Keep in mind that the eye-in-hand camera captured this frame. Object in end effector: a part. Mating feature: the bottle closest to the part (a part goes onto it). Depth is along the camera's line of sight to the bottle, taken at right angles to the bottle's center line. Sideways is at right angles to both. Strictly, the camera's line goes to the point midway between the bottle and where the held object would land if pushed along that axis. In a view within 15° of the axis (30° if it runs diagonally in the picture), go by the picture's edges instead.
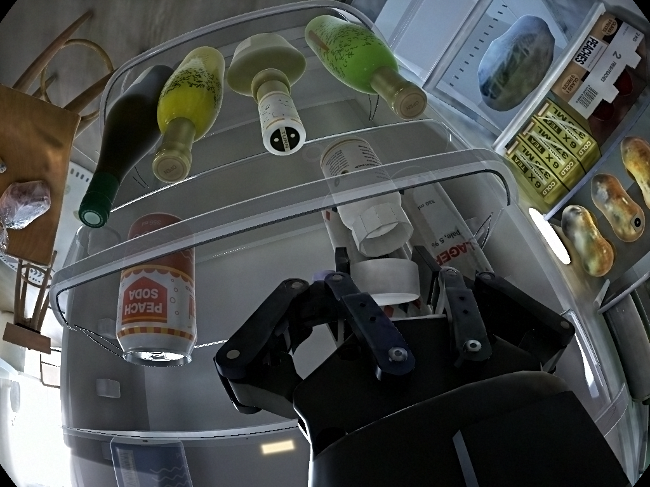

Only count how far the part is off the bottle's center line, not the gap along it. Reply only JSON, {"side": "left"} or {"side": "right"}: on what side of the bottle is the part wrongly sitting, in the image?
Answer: {"side": "left"}
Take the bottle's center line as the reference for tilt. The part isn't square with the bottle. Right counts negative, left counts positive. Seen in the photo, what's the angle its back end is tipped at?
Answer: 17°
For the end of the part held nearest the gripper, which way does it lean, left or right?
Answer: left
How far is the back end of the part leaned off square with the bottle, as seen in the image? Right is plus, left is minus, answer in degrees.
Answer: -17°
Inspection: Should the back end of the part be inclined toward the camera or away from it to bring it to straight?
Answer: The back end should be inclined 5° toward the camera.
